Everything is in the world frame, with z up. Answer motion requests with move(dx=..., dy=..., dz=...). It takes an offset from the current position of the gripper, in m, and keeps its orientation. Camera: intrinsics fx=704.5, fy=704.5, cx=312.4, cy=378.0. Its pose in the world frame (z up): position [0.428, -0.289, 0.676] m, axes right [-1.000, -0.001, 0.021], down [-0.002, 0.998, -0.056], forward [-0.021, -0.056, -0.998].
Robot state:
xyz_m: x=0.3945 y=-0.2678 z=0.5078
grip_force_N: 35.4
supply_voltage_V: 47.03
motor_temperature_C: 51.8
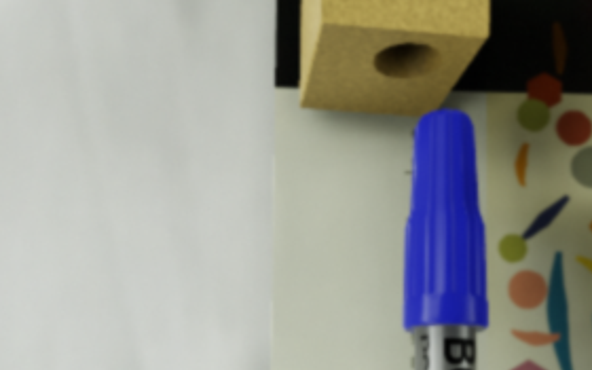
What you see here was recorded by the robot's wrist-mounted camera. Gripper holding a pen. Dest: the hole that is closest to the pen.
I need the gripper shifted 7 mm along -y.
move(dx=0.0000, dy=-0.0070, dz=0.0000)
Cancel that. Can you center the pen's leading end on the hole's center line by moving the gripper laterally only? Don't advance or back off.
move(dx=0.0085, dy=-0.0002, dz=-0.0020)
